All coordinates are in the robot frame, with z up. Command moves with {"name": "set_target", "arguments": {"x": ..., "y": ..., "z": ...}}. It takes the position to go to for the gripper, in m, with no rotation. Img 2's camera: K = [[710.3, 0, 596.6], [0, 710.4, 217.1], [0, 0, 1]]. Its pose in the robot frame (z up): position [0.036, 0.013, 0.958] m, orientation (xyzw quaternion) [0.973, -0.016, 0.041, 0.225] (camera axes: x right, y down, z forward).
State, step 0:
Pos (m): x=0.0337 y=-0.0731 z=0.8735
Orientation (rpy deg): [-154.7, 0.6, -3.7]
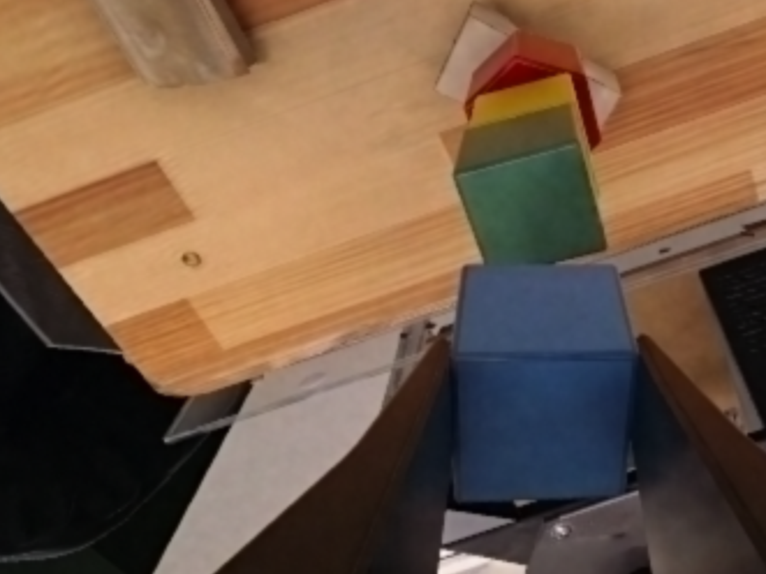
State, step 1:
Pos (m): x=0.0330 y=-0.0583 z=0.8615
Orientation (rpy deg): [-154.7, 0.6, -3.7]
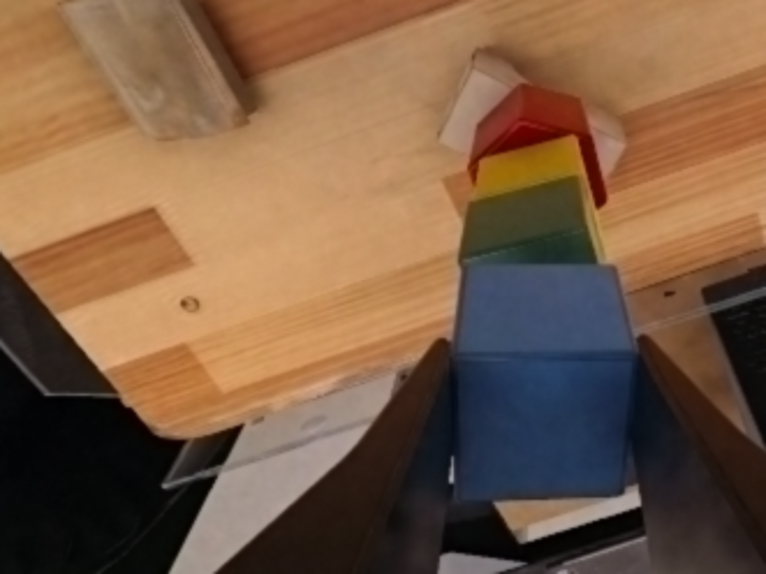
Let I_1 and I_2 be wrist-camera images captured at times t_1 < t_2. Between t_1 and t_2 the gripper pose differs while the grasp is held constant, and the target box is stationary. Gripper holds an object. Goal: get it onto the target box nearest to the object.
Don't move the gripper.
{"name": "set_target", "arguments": {"x": 0.0330, "y": -0.0583, "z": 0.8615}}

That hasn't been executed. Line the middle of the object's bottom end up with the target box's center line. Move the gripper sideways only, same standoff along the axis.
{"name": "set_target", "arguments": {"x": 0.0331, "y": -0.0635, "z": 0.8615}}

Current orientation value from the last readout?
[-154.7, 0.6, -3.7]
